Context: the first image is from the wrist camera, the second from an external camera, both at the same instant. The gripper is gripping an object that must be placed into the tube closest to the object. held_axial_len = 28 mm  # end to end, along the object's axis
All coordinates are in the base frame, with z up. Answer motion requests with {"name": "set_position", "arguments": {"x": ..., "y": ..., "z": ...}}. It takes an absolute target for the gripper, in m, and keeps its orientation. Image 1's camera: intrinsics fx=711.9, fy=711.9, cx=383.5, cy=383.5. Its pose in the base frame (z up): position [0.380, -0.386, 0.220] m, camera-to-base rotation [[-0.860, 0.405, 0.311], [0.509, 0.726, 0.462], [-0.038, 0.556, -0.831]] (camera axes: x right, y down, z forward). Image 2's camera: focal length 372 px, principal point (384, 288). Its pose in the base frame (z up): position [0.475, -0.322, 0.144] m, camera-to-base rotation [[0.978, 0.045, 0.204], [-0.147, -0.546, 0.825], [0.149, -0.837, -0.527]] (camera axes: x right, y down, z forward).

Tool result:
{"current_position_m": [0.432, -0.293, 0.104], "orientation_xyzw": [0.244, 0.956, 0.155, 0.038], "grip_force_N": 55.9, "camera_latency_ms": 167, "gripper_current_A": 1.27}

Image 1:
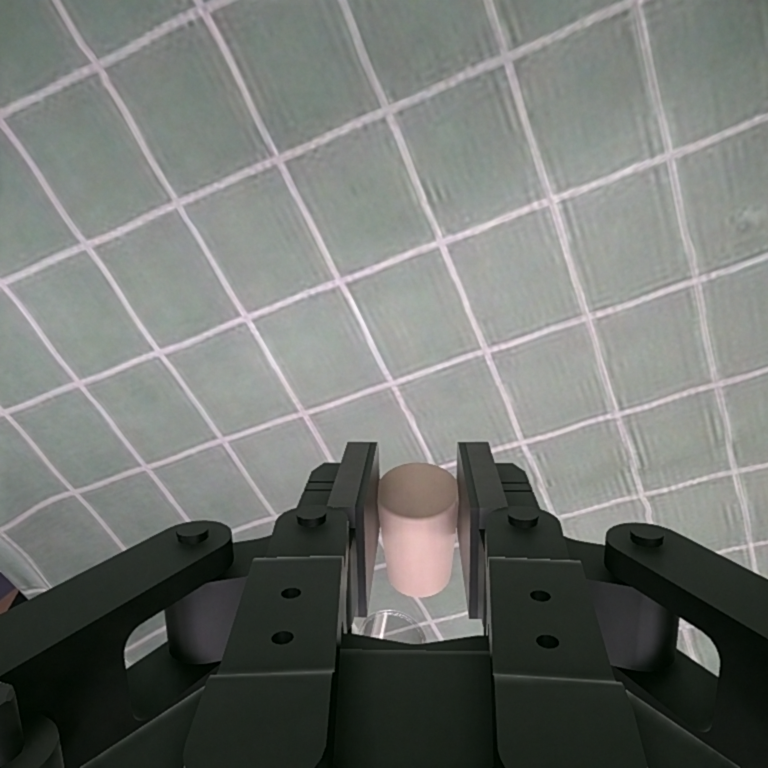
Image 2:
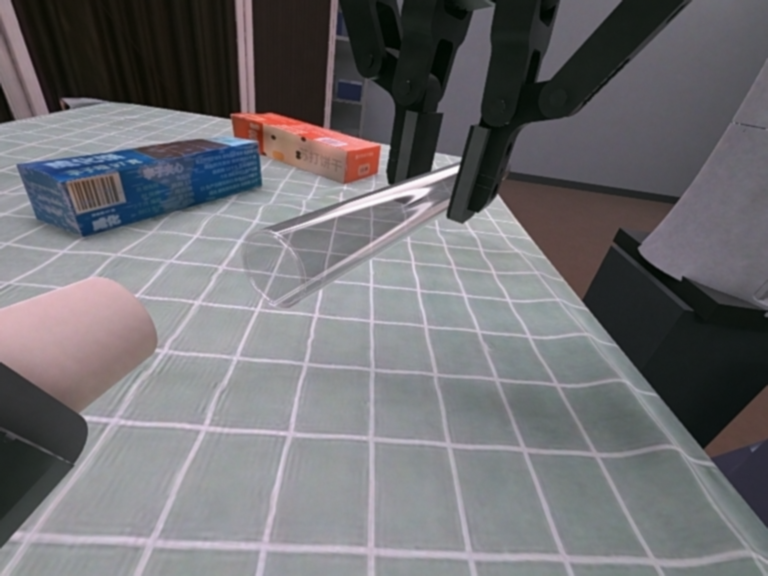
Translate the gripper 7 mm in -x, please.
{"name": "set_position", "arguments": {"x": 0.425, "y": -0.293, "z": 0.104}}
